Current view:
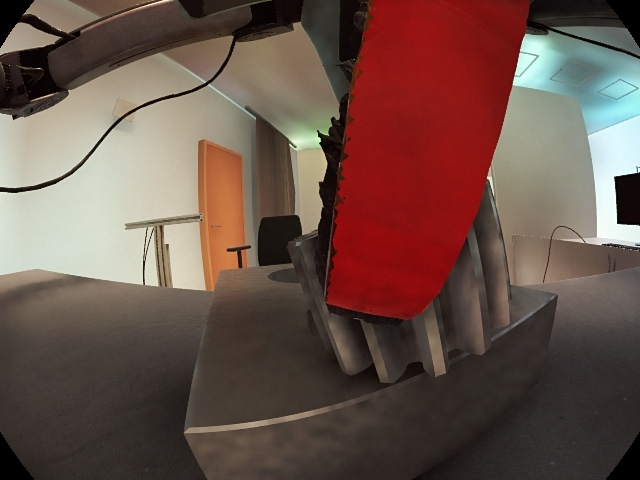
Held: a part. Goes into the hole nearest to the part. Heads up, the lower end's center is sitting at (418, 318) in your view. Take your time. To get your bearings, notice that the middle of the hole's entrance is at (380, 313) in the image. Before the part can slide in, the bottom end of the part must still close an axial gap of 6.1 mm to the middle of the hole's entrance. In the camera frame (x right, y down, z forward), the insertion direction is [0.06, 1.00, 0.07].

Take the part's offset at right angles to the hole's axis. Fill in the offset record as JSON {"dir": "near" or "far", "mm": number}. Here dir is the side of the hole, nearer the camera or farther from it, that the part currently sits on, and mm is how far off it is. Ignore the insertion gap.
{"dir": "near", "mm": 19}

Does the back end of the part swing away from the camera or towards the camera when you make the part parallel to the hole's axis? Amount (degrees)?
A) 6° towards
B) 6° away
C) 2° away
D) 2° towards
B

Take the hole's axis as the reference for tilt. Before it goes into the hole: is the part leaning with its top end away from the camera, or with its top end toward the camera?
toward

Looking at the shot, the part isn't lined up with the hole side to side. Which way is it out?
Right

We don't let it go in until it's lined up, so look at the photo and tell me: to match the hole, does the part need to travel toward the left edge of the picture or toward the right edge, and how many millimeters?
Toward the left edge, 10 mm

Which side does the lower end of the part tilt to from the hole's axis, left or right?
Right

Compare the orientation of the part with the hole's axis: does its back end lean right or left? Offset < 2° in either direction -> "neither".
Left
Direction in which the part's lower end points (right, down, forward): [0.33, 0.94, 0.08]
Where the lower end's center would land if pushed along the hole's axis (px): (416, 342)
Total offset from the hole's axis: 22 mm
